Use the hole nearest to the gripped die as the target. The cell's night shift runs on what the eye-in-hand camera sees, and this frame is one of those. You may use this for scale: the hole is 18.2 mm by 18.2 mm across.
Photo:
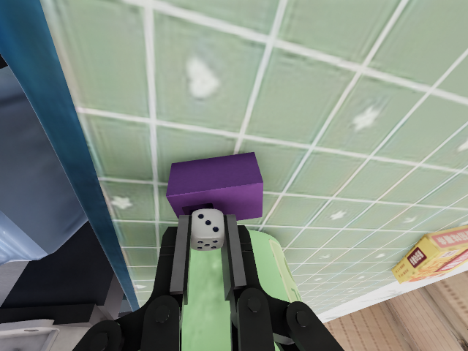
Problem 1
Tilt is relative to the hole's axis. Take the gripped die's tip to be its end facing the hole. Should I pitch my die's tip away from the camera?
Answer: Yes.

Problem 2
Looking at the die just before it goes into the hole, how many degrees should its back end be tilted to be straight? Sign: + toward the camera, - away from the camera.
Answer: +4°

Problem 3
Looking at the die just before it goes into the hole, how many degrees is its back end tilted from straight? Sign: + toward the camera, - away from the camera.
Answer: -4°

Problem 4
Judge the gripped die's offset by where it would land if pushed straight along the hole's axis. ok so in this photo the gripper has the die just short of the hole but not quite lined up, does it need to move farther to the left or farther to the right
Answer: farther to the left

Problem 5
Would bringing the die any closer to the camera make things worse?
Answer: Yes

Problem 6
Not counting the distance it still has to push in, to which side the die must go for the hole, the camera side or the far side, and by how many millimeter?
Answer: To the far side, 4 mm.

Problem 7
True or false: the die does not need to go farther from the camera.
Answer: False

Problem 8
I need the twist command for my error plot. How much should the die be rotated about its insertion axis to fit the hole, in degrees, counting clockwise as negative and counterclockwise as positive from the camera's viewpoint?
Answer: 14°

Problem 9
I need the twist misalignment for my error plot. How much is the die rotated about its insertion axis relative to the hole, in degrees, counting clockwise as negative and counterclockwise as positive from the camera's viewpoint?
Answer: -14°

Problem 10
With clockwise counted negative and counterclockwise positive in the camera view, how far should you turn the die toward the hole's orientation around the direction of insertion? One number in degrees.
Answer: +14°
